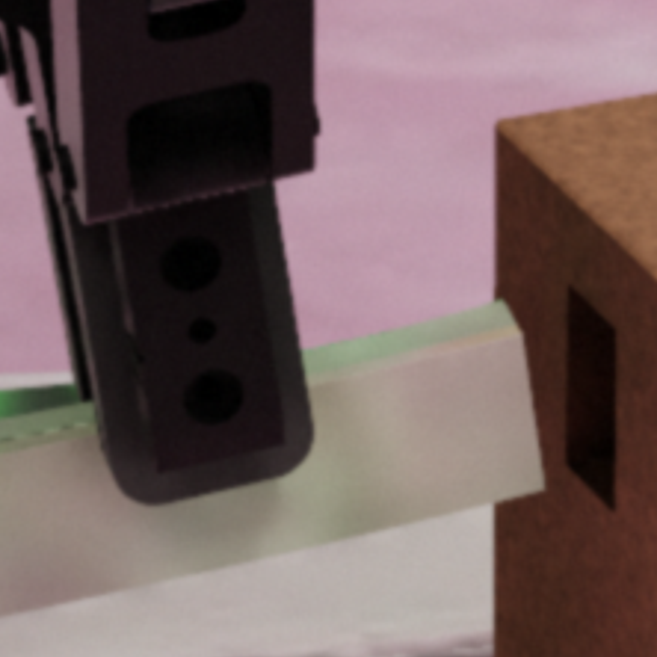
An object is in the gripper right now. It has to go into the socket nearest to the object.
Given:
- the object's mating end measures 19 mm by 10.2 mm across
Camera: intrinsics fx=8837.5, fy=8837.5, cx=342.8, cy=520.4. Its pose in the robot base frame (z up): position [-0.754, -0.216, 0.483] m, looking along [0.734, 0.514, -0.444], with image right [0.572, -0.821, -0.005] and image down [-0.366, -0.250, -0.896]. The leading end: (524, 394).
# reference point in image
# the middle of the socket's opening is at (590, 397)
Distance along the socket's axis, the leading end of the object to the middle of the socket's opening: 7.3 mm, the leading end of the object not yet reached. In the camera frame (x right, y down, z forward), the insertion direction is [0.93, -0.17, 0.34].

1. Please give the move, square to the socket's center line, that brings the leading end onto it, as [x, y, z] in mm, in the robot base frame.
[-0.7, -1.1, -1.2]
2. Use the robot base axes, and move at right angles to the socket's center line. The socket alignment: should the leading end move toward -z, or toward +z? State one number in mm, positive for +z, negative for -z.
-1.2
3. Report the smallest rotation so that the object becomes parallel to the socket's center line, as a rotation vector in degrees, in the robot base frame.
[4, 7, 11]
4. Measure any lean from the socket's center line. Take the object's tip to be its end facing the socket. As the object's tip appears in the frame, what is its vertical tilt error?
Tip tilted up
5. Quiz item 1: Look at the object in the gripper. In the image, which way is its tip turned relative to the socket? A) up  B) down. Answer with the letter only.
A
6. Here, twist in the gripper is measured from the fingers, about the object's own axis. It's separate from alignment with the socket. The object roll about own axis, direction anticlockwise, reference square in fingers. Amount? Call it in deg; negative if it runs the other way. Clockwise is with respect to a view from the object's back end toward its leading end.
1
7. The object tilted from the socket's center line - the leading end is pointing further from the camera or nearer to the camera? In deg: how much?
13° nearer
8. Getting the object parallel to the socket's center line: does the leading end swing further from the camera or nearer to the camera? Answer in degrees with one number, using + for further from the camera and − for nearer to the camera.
13
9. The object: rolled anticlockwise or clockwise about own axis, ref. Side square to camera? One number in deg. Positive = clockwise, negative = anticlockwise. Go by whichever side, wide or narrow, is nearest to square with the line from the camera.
27
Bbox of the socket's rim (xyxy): [565, 281, 616, 513]
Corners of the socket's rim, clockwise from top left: (567, 281), (616, 329), (614, 513), (565, 464)
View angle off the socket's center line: 69°
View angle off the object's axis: 82°
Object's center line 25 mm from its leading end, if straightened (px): (310, 433)
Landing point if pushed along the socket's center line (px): (586, 383)
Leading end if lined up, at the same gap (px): (529, 408)
